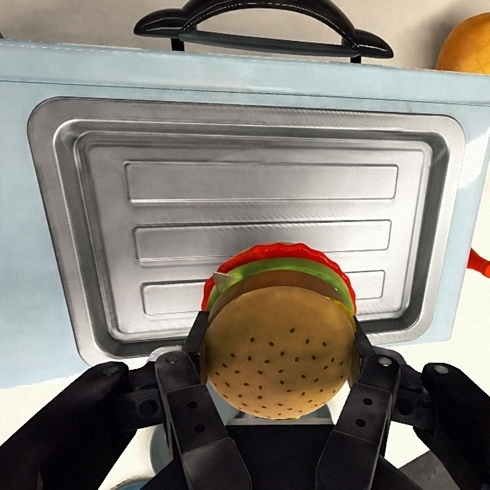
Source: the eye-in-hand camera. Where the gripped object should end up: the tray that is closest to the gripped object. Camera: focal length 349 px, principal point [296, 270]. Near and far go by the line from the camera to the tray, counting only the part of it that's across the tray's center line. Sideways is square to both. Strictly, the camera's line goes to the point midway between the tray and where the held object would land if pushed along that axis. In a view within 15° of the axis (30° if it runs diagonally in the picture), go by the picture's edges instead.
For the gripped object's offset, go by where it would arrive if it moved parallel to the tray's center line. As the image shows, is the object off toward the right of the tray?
No
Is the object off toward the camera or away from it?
away
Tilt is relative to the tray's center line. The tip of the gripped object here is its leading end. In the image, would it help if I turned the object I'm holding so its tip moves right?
No
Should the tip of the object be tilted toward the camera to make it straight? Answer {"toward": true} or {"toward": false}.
{"toward": false}
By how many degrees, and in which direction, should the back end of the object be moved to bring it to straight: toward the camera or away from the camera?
6°, toward the camera
